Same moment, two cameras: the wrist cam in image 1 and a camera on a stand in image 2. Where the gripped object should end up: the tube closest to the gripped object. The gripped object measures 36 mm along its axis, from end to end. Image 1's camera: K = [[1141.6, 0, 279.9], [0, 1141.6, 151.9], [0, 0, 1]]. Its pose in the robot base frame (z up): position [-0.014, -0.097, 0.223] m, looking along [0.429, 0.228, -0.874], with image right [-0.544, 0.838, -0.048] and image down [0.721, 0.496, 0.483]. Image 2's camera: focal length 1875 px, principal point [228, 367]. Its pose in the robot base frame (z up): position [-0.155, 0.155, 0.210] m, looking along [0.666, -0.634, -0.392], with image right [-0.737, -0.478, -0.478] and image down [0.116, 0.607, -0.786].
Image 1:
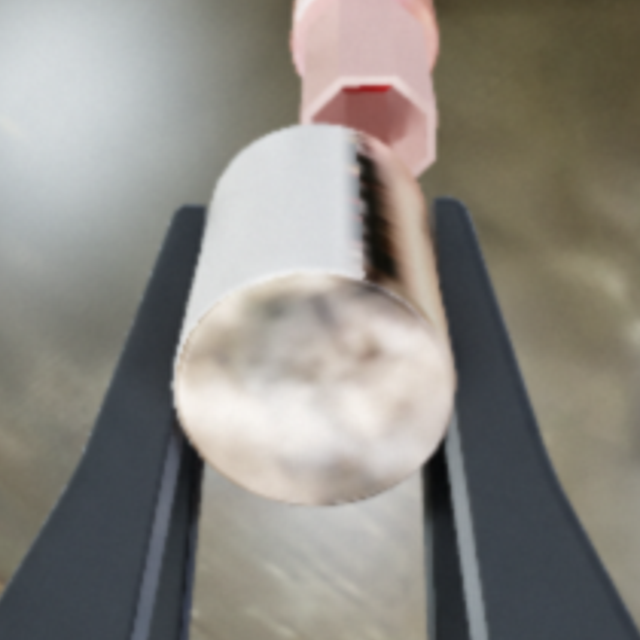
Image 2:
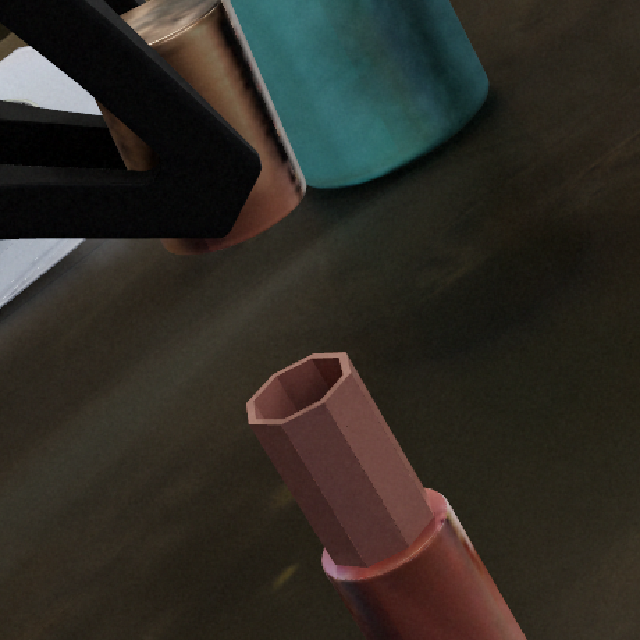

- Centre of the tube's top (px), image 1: [368, 137]
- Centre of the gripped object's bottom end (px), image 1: [317, 222]
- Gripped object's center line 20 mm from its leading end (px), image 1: [315, 308]
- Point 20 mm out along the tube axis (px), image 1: [371, 210]
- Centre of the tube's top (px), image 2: [297, 387]
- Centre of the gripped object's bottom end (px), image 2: [235, 215]
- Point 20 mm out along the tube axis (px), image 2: [241, 293]
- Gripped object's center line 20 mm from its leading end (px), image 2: [188, 109]
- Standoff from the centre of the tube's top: 0.030 m
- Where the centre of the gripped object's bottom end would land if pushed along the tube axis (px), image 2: [318, 359]
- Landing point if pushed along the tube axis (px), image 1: [322, 109]

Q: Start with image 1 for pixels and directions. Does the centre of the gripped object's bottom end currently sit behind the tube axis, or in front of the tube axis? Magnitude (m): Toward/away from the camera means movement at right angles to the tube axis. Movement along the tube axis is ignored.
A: 0.005 m in front

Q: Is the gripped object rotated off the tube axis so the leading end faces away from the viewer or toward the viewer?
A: Away

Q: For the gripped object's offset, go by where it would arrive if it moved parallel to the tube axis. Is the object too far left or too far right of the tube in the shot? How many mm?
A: Left, 7 mm

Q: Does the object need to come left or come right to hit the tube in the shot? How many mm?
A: Right, 7 mm

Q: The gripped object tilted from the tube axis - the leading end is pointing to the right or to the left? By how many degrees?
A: 1° left

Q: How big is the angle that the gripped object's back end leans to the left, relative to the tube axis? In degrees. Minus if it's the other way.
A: -1

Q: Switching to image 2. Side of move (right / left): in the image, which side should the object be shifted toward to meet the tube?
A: Left

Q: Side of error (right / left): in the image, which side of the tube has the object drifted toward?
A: Right

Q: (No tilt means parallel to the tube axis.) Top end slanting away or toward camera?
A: toward

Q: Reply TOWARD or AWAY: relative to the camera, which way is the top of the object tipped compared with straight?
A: TOWARD
